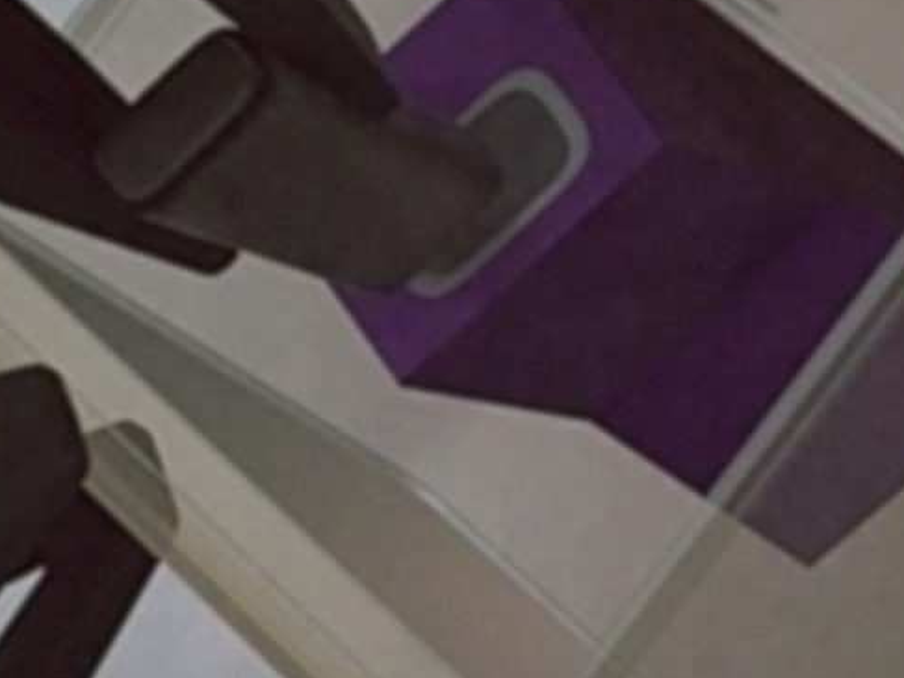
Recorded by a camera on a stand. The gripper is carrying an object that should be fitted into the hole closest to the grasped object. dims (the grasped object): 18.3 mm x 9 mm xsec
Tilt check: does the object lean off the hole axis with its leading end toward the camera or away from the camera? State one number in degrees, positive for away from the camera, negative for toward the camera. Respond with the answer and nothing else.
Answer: 4.2
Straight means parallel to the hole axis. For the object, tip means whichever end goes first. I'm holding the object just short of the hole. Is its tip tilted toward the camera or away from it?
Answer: Away from the camera.
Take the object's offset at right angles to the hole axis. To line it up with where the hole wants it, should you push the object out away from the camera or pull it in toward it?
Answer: Pull in
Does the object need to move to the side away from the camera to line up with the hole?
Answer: No
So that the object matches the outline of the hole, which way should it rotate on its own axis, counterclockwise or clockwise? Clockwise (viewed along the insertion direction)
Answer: clockwise
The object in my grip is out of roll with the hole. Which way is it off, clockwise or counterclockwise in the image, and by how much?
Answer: Counterclockwise, by 2.3°.
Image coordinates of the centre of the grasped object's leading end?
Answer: [426, 214]
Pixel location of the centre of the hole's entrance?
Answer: [478, 182]
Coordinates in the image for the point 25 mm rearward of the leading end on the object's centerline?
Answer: [325, 175]
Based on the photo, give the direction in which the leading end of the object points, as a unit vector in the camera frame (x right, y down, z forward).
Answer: [0.34, 0.16, 0.93]
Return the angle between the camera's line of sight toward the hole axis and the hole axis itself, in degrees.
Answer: 26.9
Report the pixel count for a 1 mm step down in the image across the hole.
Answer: 10.5
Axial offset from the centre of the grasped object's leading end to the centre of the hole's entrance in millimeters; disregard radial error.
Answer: 6 mm
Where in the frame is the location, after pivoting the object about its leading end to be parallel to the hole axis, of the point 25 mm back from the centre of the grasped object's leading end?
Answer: [304, 185]
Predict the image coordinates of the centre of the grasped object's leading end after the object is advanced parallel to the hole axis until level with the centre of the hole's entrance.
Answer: [453, 220]
